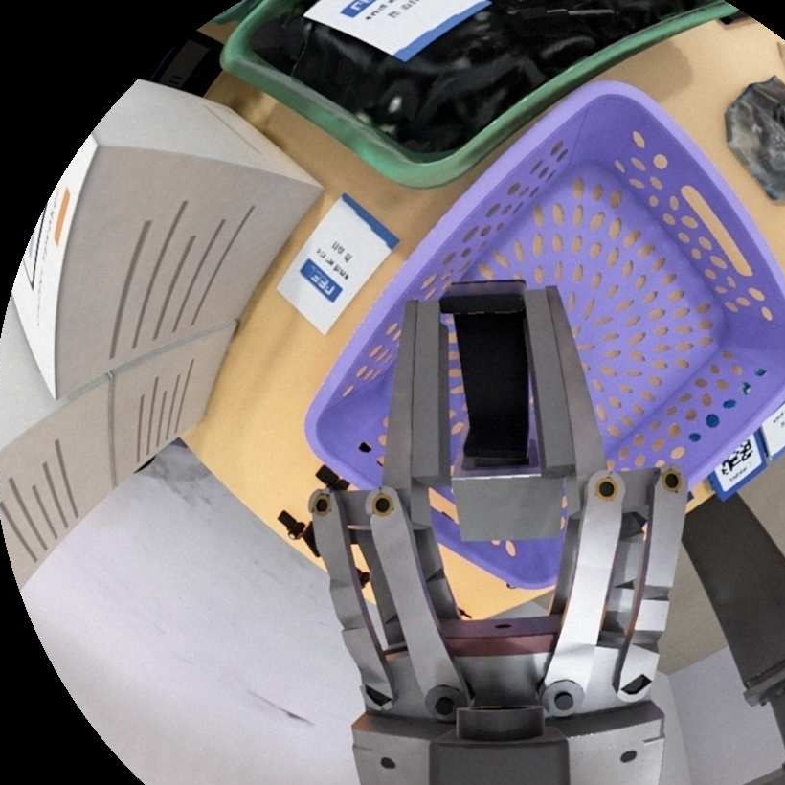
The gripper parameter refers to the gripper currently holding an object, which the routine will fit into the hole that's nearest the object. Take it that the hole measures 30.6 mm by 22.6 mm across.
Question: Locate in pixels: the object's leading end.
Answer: (498, 444)
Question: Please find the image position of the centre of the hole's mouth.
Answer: (500, 454)
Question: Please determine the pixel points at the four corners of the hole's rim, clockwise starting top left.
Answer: (472, 444), (529, 441), (532, 464), (468, 467)
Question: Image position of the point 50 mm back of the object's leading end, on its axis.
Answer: (489, 349)
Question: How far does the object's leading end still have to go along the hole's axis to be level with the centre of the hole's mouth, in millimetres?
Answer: 8.3 mm
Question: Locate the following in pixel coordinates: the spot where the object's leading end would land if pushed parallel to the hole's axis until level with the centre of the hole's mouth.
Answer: (499, 459)
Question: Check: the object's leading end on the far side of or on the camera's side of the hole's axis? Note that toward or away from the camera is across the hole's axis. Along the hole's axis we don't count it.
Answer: Camera's side
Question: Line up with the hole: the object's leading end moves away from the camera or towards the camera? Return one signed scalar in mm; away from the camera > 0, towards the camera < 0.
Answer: 4.7
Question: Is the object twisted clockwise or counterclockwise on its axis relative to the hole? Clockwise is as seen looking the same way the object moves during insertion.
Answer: Clockwise
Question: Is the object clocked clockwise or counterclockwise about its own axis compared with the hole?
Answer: Clockwise
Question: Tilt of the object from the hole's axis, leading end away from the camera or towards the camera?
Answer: Away
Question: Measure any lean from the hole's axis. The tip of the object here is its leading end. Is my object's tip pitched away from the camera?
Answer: Yes.
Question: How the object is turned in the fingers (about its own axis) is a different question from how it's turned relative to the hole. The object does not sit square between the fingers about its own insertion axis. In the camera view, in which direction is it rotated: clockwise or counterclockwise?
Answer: Clockwise
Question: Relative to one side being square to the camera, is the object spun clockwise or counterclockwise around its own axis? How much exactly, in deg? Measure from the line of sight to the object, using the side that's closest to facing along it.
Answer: Clockwise, 10 degrees
